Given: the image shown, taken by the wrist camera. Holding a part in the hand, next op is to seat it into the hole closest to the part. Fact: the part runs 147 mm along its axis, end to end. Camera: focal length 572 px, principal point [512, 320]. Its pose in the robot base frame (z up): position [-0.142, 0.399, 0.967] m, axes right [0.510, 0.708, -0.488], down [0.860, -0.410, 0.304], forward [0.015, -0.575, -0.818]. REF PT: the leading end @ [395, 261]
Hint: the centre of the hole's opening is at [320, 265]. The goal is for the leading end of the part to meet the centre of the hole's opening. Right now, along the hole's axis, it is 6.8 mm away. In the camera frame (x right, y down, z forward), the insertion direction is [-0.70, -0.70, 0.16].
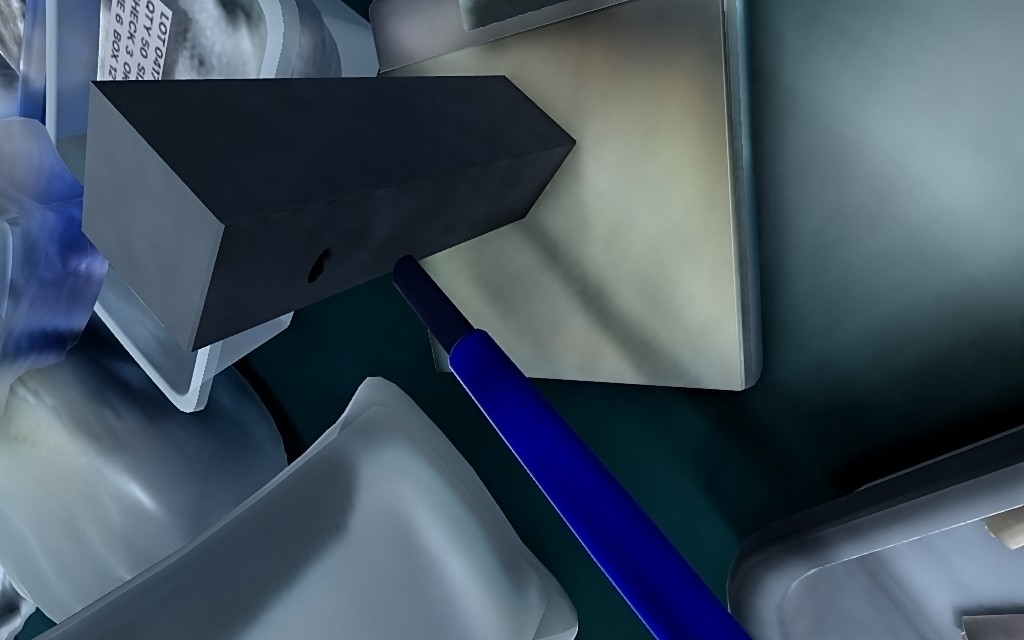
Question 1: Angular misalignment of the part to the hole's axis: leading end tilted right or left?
Right
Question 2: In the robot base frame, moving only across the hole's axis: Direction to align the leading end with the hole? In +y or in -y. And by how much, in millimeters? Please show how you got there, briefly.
Move right ≈ -9.8 mm, along [-0.22, 0.72, -0.66]
Move away from the camera ≈ -4.4 mm, along [0.20, -0.63, -0.75]
y: -9.8 × 0.72 + -4.4 × -0.63 = -4.3 mm
So: -y, 4.3 mm
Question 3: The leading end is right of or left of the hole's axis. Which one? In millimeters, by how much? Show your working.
Leading end at [395, 261], hole at [320, 265]
Gap along the axis ≈ 6.8 mm
Pushed straight in, it lands at [370, 235]
Its miss has a component of 56.8 px right
Scale that way ≈ 5.77 px/mm
Offset = 56.8 / 5.77 = 9.8 mm
So: Right, 9.8 mm
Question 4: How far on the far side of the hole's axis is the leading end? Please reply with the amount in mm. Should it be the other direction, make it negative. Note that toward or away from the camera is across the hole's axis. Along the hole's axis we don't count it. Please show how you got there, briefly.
Leading end at [395, 261], hole at [320, 265]
Gap along the axis ≈ 6.8 mm
Pushed straight in, it lands at [370, 235]
Its miss has a component of 11.2 px away from the camera
Scale that way ≈ 2.52 px/mm
Offset = 11.2 / 2.52 = 4.4 mm
So: 4.4
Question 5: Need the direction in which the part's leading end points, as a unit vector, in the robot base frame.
[-0.95, -0.30, -0.13]
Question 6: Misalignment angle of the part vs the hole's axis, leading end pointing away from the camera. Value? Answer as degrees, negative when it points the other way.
6
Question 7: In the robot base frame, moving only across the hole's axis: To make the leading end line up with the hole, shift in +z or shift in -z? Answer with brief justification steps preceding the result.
Move right ≈ -9.8 mm, along [-0.22, 0.72, -0.66]
Move away from the camera ≈ -4.4 mm, along [0.20, -0.63, -0.75]
z: -9.8 × -0.66 + -4.4 × -0.75 = 9.8 mm
So: +z
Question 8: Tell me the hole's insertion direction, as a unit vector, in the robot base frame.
[-0.96, -0.30, 0.00]
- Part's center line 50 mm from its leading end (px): [581, 489]
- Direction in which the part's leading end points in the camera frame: [-0.63, -0.73, 0.26]
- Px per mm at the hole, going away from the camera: 2.7
